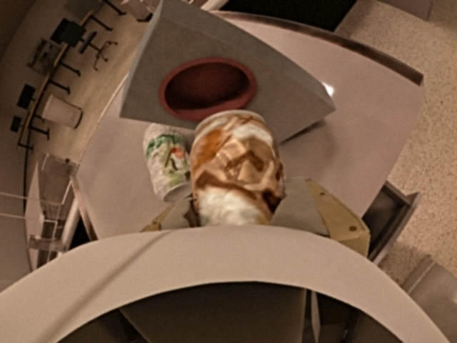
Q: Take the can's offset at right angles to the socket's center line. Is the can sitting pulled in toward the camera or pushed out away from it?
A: Pushed out away from the camera, 18.9 mm.

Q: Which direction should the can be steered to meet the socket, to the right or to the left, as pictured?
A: It should be steered to the left.

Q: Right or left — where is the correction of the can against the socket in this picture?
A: Left
